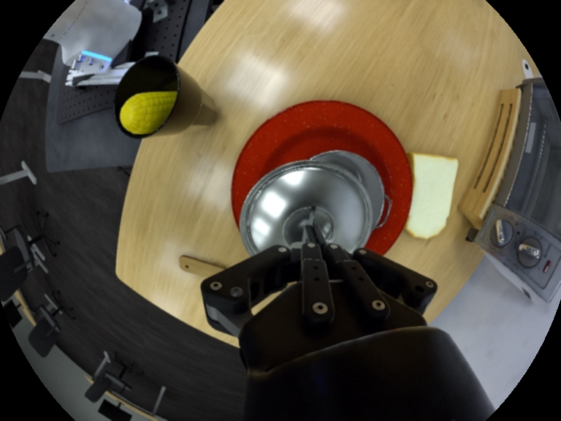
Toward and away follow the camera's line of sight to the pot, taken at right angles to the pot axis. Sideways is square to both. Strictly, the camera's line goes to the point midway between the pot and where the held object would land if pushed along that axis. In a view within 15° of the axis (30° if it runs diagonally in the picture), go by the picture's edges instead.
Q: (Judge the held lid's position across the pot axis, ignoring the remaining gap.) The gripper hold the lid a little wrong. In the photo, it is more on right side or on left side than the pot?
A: Left side
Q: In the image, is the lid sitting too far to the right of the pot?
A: No
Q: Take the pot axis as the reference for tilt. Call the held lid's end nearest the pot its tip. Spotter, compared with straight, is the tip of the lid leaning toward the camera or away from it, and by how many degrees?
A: Toward the camera, 6°
